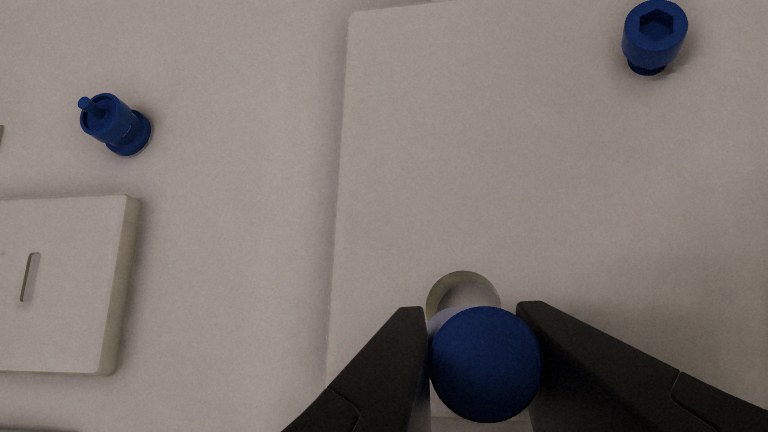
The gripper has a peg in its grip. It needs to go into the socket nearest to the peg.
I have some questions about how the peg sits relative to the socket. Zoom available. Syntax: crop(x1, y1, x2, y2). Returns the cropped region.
crop(290, 172, 550, 432)
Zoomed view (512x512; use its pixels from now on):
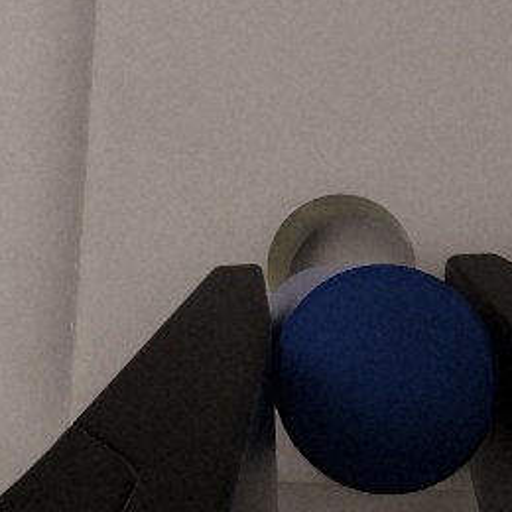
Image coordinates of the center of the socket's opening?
x=340, y=266
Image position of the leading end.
x=330, y=340
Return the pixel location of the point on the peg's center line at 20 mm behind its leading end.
x=348, y=352
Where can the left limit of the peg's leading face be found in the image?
x=256, y=343
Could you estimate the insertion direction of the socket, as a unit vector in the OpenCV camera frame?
[0.24, 0.30, 0.92]
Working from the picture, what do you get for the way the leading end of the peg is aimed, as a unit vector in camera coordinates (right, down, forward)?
[0.03, 0.14, 0.99]
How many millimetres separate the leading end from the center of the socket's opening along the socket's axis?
Hard to tell from nearly end-on: probably 2 to 18 mm. A look from the side would settle it.
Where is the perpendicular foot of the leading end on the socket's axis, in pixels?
x=332, y=257
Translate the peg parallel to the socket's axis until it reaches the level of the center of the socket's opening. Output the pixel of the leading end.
x=338, y=346
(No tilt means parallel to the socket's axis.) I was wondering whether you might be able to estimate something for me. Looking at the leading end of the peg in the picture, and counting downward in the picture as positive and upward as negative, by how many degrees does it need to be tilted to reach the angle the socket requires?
+10°
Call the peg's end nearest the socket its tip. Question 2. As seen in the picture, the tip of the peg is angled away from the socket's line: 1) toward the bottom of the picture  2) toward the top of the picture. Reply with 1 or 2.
2
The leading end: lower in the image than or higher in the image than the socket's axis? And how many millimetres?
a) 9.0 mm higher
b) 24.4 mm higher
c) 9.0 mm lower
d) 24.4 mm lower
c
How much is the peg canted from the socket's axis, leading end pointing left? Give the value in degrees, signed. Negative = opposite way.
12
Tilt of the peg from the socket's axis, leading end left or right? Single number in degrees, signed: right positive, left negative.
-12
